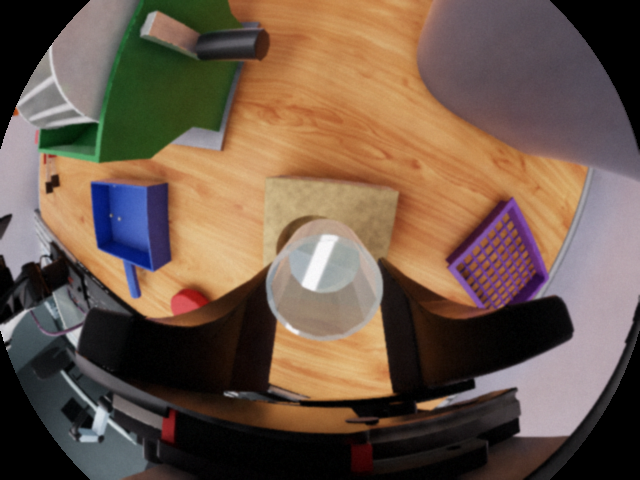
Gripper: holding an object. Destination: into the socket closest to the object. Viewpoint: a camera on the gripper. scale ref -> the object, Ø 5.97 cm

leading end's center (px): (324, 257)
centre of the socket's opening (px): (314, 254)
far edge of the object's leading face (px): (314, 291)
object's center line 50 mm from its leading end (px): (324, 281)
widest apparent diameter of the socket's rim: 79 px
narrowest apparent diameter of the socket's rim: 72 px
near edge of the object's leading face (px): (335, 220)
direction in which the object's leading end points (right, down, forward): [0.02, -0.20, 0.98]
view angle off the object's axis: 16°
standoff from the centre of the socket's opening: 5 mm
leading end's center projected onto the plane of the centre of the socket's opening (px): (325, 255)
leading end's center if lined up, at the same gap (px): (313, 256)
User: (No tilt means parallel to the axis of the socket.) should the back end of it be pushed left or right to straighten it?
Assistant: left
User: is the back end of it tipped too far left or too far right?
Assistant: right
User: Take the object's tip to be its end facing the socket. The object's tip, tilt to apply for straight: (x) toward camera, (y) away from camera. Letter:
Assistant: x
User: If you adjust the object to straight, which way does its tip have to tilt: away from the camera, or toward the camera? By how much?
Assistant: Toward the camera, 8 degrees
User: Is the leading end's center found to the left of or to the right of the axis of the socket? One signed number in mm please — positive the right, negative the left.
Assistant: 8
